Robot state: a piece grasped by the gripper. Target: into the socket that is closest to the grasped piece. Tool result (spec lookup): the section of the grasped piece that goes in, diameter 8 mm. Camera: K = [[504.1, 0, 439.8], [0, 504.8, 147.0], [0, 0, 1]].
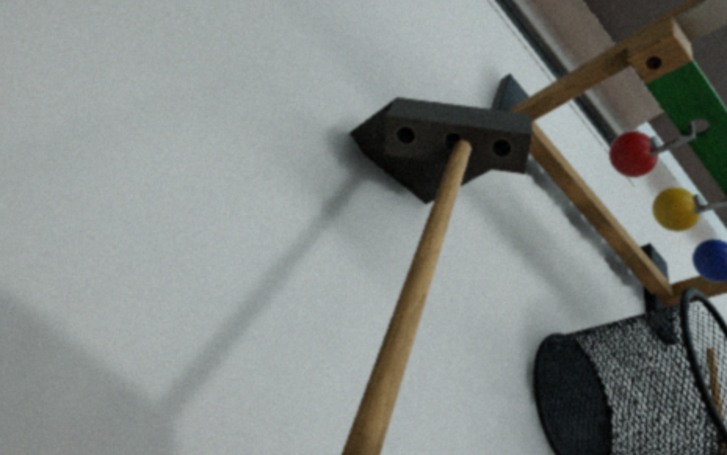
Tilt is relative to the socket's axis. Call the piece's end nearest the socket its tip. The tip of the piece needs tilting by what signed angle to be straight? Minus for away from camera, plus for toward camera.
-3°
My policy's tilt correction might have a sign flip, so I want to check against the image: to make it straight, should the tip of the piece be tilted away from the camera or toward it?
The tip should be tilted away from the camera.
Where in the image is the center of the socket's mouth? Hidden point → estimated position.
(453, 141)
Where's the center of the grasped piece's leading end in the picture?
(462, 146)
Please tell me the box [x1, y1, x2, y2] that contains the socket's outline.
[444, 133, 462, 150]
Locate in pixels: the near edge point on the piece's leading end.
(464, 139)
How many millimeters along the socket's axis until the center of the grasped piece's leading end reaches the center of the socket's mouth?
3.6 mm
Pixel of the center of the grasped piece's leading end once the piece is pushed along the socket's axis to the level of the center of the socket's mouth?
(463, 143)
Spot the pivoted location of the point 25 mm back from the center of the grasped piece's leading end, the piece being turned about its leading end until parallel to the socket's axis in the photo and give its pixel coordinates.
(457, 170)
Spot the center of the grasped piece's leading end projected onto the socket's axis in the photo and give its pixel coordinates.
(452, 144)
